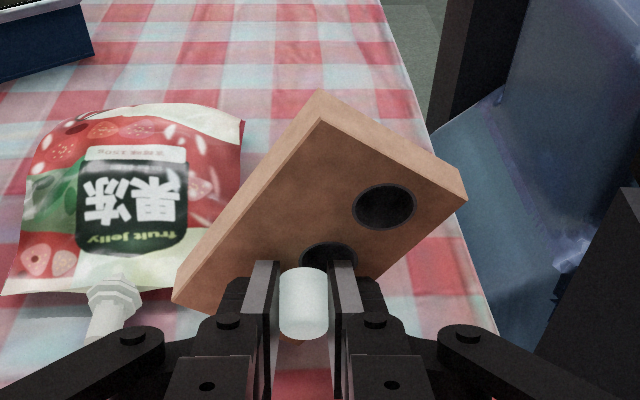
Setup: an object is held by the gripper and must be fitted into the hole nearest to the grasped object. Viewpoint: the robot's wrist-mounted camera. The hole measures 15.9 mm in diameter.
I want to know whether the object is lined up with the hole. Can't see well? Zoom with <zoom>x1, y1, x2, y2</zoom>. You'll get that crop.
<zoom>200, 170, 370, 340</zoom>
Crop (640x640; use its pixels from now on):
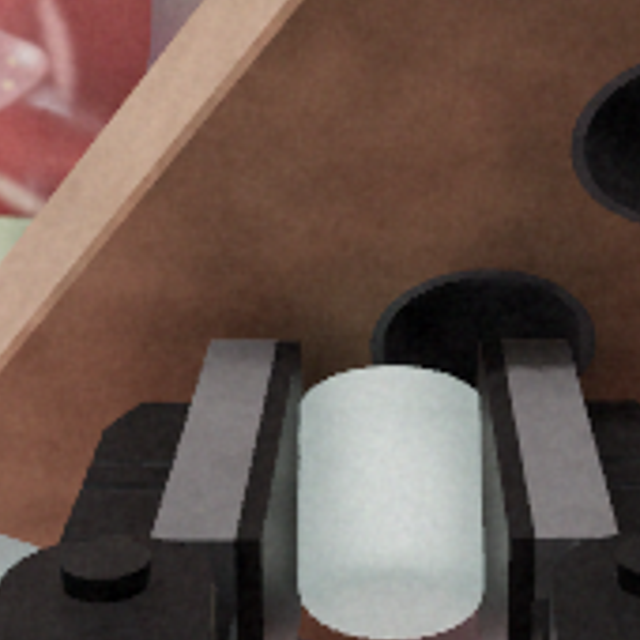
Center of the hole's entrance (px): [483, 346]
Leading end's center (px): [393, 412]
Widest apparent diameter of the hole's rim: 201 px
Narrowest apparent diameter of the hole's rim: 132 px
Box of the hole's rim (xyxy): [382, 277, 583, 410]
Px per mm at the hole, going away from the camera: 8.3
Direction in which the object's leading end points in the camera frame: [-0.01, -0.79, 0.61]
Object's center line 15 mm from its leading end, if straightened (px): [396, 575]
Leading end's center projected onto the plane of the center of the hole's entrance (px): [392, 362]
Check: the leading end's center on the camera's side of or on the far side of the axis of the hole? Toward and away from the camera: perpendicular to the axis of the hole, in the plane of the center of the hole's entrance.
Far side
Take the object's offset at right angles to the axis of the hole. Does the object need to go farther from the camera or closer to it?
Closer to the camera, by 2 mm.
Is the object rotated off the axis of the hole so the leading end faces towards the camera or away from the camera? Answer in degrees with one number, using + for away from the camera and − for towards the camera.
-10
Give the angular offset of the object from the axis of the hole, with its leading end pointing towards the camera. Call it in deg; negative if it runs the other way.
10
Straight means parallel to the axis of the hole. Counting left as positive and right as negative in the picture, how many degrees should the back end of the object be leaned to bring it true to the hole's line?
-2°
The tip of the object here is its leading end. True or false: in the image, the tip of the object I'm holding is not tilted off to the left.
True
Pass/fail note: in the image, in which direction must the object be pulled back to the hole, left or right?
Right
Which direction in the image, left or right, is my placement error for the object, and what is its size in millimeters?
Left, 7 mm
